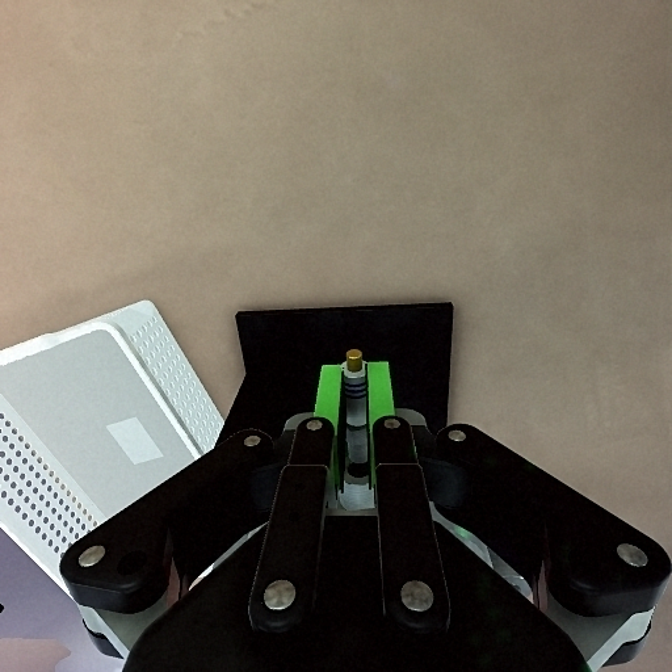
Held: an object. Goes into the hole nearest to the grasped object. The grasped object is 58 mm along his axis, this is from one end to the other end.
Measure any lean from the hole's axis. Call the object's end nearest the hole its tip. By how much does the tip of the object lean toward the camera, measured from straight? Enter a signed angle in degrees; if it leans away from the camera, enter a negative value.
-8.2°

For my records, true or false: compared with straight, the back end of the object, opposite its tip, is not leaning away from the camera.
True

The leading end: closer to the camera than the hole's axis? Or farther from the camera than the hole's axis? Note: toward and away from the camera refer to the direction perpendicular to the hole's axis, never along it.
farther

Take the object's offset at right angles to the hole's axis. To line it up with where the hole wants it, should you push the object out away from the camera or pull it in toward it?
Pull in

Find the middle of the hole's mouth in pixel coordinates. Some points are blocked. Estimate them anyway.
[359, 468]

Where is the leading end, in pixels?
[359, 455]

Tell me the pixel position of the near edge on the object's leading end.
[360, 464]

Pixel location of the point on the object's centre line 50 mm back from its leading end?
[354, 369]

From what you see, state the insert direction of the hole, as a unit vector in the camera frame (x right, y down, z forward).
[0.07, 0.90, 0.43]

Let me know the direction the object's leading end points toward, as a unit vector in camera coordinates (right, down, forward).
[0.07, 0.83, 0.55]

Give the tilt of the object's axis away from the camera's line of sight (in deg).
40.9 degrees

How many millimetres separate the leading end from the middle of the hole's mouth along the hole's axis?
3.5 mm

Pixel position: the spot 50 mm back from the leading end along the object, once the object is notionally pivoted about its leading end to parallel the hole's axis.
[354, 359]

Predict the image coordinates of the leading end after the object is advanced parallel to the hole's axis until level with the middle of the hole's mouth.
[360, 461]

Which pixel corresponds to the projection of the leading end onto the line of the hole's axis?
[358, 462]
